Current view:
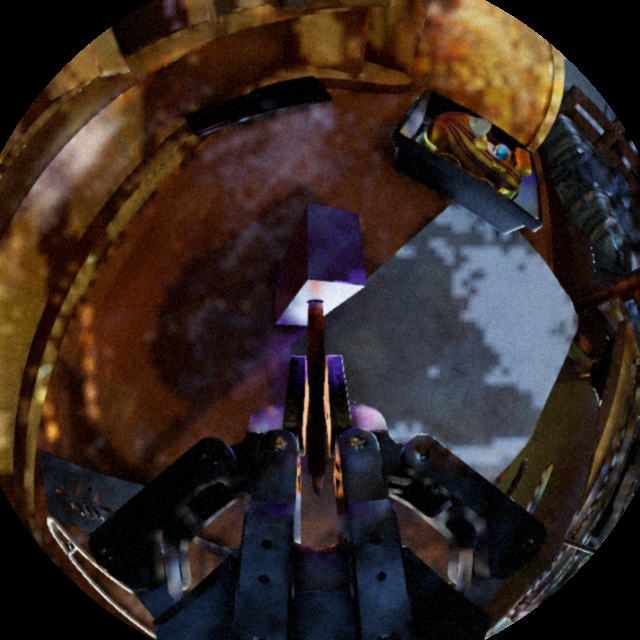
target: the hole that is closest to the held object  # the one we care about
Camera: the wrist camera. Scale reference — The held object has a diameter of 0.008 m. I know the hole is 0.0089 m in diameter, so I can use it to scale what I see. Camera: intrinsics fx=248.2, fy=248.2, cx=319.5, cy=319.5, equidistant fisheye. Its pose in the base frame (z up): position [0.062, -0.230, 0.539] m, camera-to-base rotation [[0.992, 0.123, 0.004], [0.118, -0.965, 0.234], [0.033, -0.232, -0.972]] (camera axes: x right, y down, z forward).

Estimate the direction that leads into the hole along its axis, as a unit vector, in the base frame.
[-0.14, 0.99, 0.00]
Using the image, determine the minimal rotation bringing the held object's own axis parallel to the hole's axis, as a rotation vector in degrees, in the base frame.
[5, 1, 1]
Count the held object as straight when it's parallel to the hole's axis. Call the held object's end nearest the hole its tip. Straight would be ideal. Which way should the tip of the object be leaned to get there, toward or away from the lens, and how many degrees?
Toward the lens, 5.1°
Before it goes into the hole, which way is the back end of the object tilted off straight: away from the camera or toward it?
The back end is tilted 5.1° toward the camera.
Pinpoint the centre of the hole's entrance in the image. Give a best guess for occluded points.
(315, 301)
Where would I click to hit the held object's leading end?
(315, 304)
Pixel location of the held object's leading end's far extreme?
(315, 307)
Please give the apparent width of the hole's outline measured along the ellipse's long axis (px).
18
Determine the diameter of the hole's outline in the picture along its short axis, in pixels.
5
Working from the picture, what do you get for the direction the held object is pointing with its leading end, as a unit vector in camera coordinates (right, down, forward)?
[-0.01, -0.95, 0.32]
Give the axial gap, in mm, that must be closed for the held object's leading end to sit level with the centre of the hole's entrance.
2 mm
